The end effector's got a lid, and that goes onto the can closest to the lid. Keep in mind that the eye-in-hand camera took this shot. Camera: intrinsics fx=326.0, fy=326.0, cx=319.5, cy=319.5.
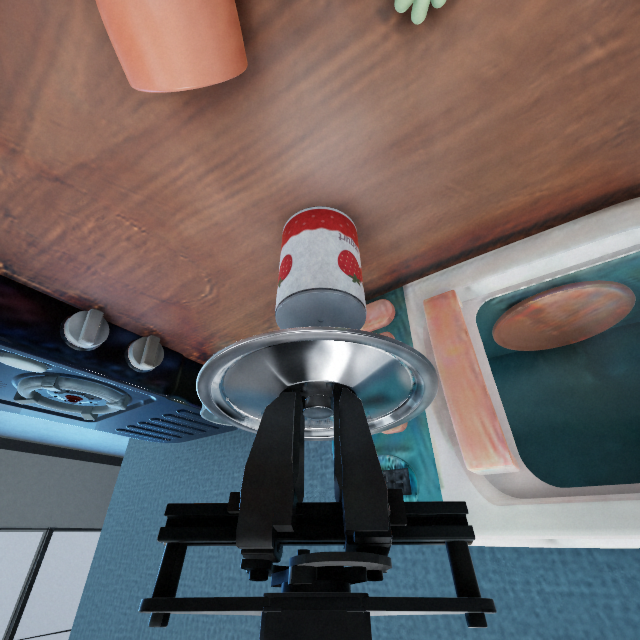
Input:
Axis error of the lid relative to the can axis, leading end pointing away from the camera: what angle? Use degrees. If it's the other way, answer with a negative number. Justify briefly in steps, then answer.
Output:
Leading end at [318, 392]
10 mm back along its center line: [318, 414]
If it were straight, that would be at [318, 415]
The difference has a component of 0.8 px nearer to the camera
At about 0.74 px/mm, that's 0.8 / 0.74 = 1.1 mm
Its back end leans asin(1.1 / 10) = 6° that way, so its leading end points further from the camera
Final answer: 6

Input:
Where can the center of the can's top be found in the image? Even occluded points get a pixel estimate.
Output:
[321, 320]

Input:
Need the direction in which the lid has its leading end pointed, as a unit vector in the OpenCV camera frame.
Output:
[-0.01, -0.77, 0.63]

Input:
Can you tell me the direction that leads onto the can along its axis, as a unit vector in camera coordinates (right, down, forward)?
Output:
[-0.01, -0.83, 0.55]

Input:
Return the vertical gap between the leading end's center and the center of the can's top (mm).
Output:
36.4 mm

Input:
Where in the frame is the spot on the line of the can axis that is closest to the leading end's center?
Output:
[321, 391]

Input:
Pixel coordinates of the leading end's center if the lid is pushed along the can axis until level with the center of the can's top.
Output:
[317, 321]

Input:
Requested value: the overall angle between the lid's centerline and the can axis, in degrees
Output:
6°
